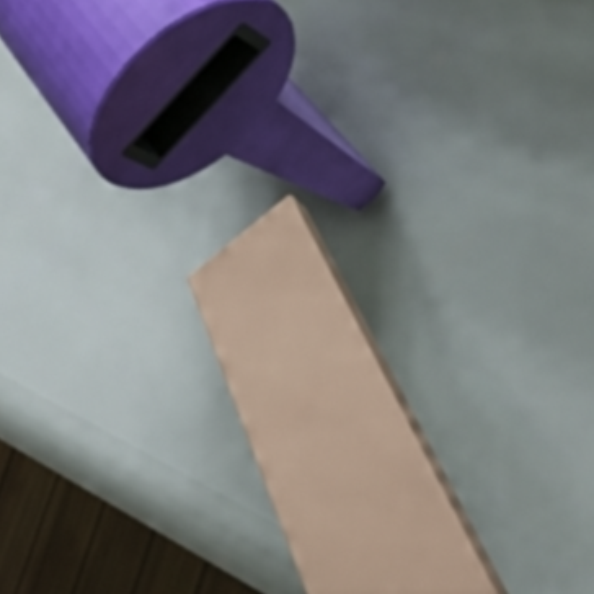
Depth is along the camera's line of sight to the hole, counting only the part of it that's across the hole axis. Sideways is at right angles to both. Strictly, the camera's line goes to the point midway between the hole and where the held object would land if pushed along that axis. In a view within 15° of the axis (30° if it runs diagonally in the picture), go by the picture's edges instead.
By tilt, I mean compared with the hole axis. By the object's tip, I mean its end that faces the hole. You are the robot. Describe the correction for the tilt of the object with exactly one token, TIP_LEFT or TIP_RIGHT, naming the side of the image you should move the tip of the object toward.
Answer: TIP_LEFT

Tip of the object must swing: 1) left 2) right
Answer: 1

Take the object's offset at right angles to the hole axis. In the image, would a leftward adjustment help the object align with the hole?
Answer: No

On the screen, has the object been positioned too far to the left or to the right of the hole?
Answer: It has been positioned too far to the left.

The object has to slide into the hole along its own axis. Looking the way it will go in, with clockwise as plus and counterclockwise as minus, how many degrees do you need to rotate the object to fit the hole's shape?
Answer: -4°

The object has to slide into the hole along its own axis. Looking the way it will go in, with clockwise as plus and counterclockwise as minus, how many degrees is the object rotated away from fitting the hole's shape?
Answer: +4°

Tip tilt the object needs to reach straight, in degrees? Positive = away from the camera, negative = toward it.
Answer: -21°
